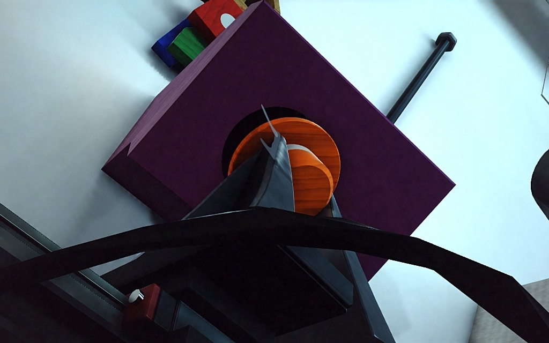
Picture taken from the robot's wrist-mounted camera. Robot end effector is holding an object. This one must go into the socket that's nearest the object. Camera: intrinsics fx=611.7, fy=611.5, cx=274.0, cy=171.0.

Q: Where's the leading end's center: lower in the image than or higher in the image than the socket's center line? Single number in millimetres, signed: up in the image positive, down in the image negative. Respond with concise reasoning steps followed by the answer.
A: Leading end at (283, 171), socket at (275, 160)
Gap along the axis ≈ 19.1 mm
Pushed straight in, it lands at (272, 160)
Its miss has a component of 0.7 px up in the image
Scale that way ≈ 2.87 px/mm
Offset = 0.7 / 2.87 = 0.2 mm
=> 0.2

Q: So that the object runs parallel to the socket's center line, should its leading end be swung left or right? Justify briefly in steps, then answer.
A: Leading end at (283, 171)
10 mm back along its center line: (294, 185)
If it were straight, that would be at (290, 179)
The difference has a component of 4.7 px right
At about 3.31 px/mm, that's 4.7 / 3.31 = 1.4 mm
Its rear end leans asin(1.4 / 10) = 8° that way, so its leading end points left
=> Right

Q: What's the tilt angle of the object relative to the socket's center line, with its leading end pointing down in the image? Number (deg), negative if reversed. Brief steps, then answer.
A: Leading end at (283, 171)
10 mm back along its center line: (294, 185)
If it were straight, that would be at (290, 179)
The difference has a component of 6.6 px down in the image
At about 3.28 px/mm, that's 6.6 / 3.28 = 2.0 mm
Its rear end leans asin(2.0 / 10) = 12° that way, so its leading end points up in the image
=> -12
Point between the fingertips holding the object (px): (296, 171)
